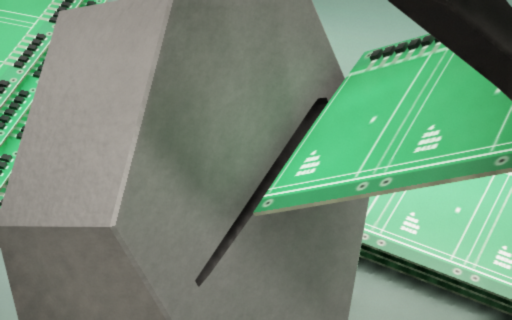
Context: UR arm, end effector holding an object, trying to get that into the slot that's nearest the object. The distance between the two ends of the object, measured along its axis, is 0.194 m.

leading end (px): (314, 126)
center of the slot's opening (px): (268, 184)
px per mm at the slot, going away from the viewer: 2.1
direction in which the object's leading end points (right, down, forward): [-0.74, 0.16, 0.66]
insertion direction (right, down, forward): [-0.80, 0.03, 0.60]
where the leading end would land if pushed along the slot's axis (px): (298, 127)
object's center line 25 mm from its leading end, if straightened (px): (388, 121)

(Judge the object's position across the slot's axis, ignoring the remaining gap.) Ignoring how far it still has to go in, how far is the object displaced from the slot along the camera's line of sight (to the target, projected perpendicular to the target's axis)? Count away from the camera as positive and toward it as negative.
+16.4 mm

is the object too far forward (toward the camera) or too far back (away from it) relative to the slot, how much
too far back, 16.4 mm

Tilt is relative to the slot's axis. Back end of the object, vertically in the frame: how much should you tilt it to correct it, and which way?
7°, down

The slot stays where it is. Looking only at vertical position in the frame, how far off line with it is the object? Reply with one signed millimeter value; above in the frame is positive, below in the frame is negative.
+16.2 mm

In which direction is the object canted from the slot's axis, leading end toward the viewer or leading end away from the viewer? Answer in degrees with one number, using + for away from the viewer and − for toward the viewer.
5

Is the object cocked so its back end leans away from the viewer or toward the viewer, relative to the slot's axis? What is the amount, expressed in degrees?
5° toward
